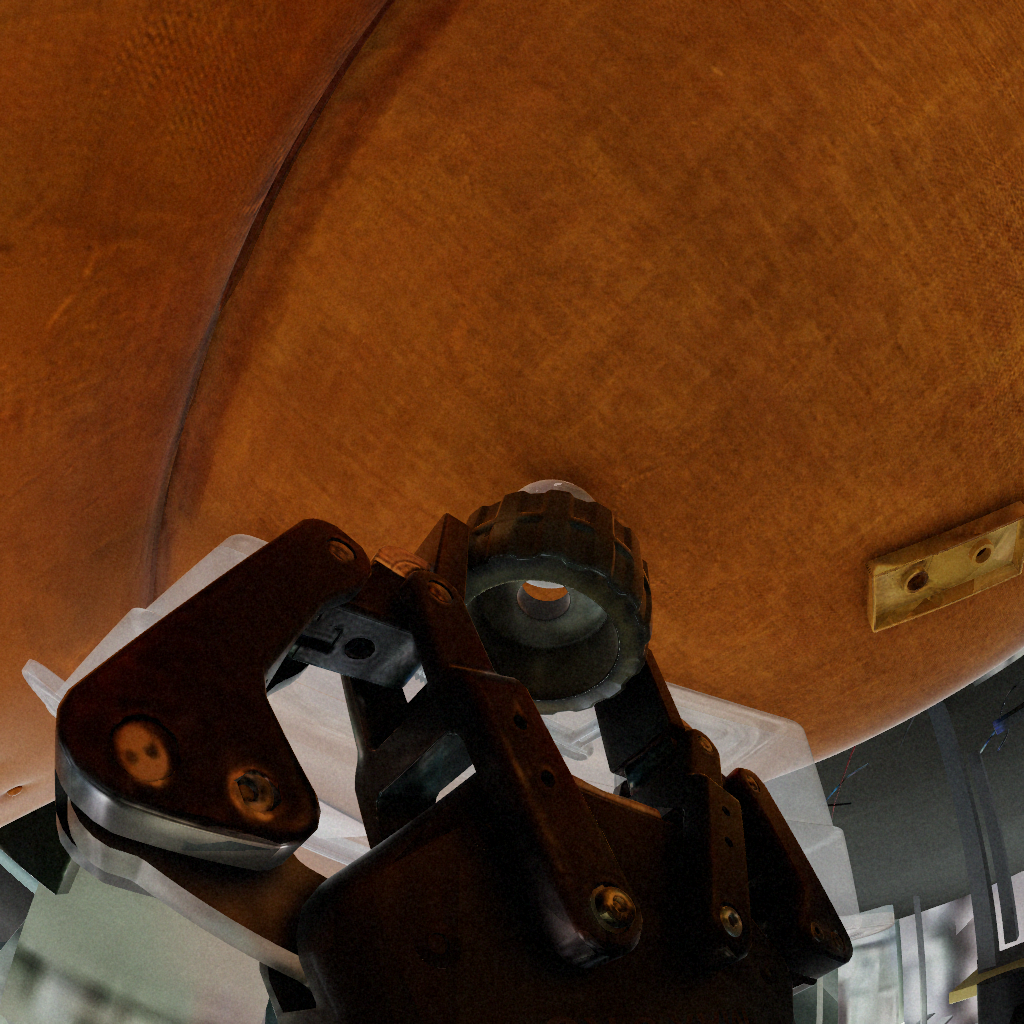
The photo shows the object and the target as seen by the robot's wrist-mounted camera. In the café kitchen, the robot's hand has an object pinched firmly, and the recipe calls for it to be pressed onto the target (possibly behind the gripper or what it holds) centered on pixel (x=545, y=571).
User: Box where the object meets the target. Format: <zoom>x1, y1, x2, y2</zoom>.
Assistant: <zoom>380, 400, 670, 690</zoom>
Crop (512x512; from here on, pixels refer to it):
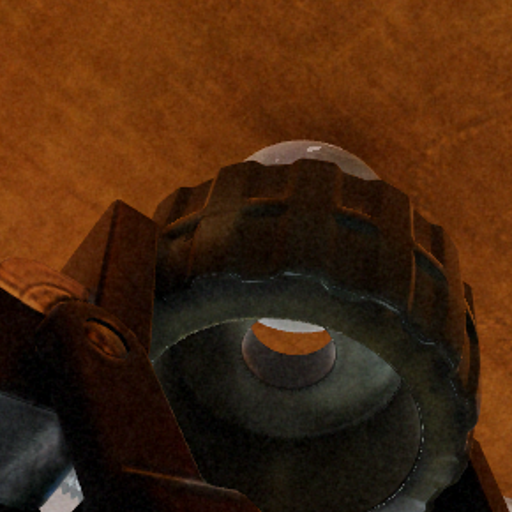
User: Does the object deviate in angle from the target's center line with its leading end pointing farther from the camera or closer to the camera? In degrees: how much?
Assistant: 10.2° farther
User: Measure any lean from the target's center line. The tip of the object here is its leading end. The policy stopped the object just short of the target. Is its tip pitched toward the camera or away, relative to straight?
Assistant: Its tip is pitched away from the camera.
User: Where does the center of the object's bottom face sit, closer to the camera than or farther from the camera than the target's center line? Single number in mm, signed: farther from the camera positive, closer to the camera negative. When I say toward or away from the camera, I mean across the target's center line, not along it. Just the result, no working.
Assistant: -2.8
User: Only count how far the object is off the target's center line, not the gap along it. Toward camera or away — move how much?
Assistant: 2.8 mm away from the camera.
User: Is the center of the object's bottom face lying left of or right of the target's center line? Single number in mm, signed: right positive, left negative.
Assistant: 0.6
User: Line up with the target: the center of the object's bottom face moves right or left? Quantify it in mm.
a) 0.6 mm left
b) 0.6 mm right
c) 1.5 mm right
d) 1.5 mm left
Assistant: a
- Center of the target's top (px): (292, 303)
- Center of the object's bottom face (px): (293, 316)
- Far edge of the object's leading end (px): (273, 443)
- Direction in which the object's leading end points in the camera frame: [0.14, -0.47, 0.87]
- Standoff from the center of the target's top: 5.9 mm
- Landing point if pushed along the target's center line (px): (297, 292)
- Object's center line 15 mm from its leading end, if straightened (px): (283, 384)
